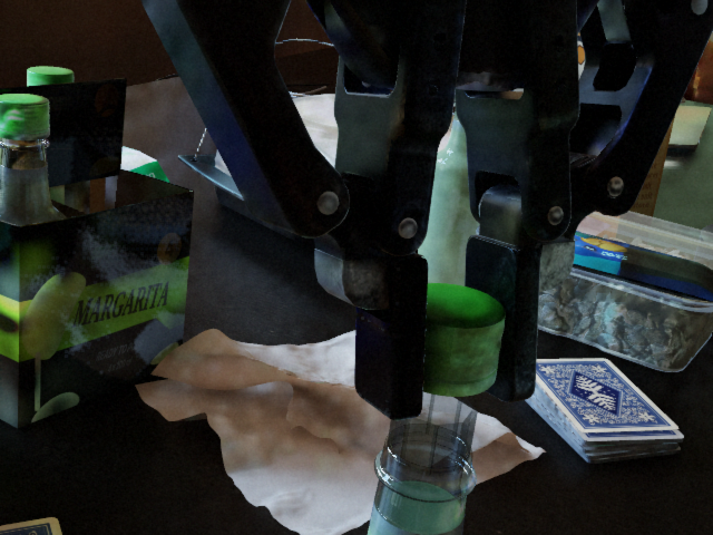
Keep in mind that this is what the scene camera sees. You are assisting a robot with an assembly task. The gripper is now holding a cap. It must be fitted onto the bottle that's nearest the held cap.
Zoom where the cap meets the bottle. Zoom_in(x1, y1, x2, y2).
zoom_in(310, 250, 520, 460)
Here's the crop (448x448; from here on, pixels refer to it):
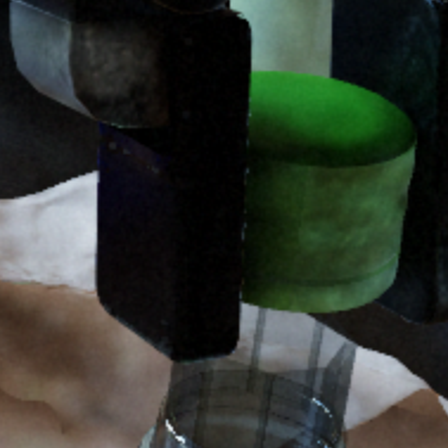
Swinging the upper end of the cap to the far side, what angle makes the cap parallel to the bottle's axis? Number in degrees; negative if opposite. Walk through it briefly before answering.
If it were straight, the cap would be seen about 64° from end-on
It's seen about 63° from end-on
Its upper end leans 64 - 63 = 1° to the near side, so its leading end points to the far side
Answer: 1
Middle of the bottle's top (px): (267, 332)
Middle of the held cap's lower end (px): (281, 257)
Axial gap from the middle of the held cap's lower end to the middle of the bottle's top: 9.8 mm
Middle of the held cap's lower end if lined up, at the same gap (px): (280, 257)
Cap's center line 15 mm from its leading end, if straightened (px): (301, 136)
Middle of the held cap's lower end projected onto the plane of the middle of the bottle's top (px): (269, 332)
